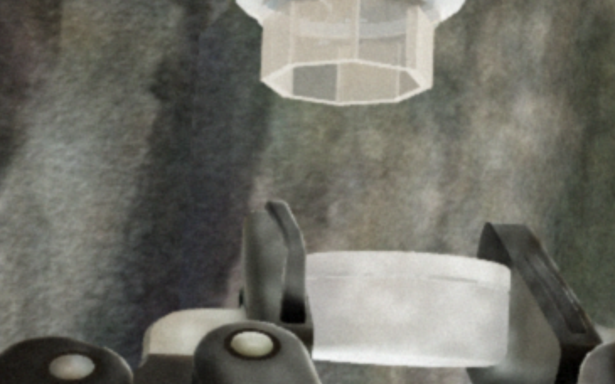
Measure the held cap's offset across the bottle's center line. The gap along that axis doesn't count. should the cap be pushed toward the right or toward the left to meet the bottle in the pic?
toward the left

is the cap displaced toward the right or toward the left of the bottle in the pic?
toward the right

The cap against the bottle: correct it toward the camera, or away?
away

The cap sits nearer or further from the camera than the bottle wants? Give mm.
Nearer, 6 mm.

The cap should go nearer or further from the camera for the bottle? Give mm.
Further, 6 mm.
